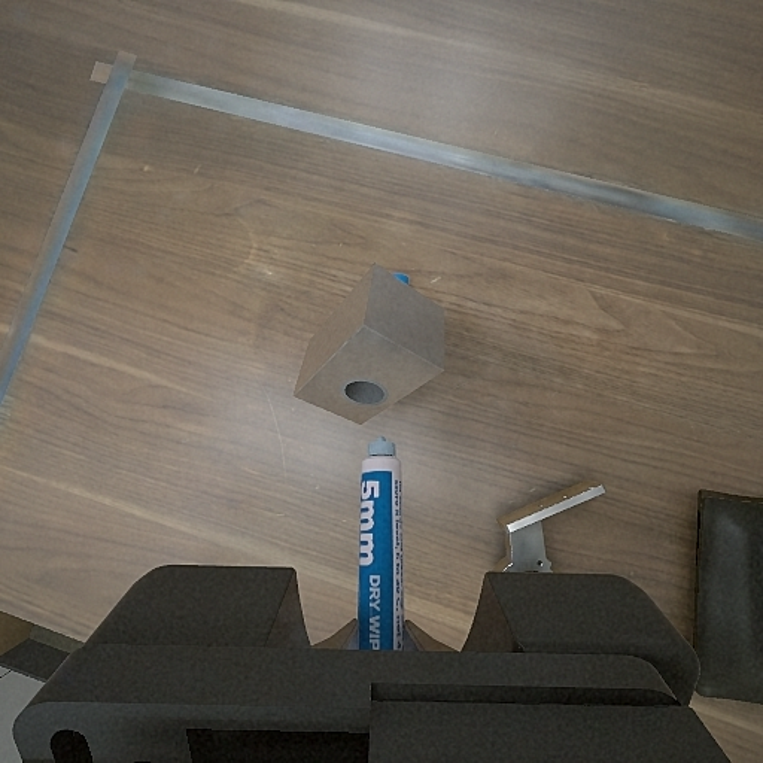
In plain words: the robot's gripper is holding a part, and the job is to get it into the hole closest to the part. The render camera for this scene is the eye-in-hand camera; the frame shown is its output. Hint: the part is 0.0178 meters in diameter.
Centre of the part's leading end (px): (381, 436)
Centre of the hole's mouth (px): (364, 392)
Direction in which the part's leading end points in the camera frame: [0.00, -0.90, 0.43]
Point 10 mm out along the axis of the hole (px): (361, 408)
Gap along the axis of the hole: 31.1 mm
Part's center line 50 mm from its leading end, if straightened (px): (368, 553)
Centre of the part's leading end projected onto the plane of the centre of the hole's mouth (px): (387, 382)

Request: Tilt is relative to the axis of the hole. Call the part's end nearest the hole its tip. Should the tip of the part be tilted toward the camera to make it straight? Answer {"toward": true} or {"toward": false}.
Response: {"toward": false}

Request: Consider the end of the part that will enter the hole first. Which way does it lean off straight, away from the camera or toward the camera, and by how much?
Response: Toward the camera, 10°

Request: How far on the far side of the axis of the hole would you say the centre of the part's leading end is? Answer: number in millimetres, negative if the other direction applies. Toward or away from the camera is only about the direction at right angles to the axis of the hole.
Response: -13.1

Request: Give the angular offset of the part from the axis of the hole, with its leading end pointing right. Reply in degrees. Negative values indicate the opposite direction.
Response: -7

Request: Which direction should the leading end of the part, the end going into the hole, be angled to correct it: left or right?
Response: right
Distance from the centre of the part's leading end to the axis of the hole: 17.5 mm
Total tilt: 12°
